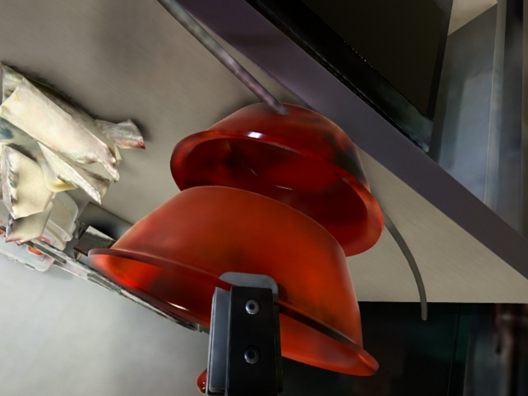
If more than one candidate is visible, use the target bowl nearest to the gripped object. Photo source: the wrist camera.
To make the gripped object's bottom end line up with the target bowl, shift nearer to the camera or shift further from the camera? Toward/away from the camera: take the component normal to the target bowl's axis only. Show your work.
Leading end at [257, 232], target bowl at [268, 207]
Gap along the axis ≈ 32.1 mm
Pushed straight in, it lands at [274, 189]
Its miss has a component of 18.8 px nearer to the camera
Scale that way ≈ 0.67 px/mm
Offset = 18.8 / 0.67 = 28.1 mm
So: Further

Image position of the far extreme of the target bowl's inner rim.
[255, 241]

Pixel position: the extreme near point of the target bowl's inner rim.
[291, 149]

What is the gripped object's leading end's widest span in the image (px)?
171 px

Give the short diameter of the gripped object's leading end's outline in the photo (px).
65 px

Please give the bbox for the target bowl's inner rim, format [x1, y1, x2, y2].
[175, 137, 376, 256]

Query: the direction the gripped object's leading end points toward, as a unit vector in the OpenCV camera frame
[0.34, -0.83, 0.44]

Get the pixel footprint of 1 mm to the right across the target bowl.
1.4
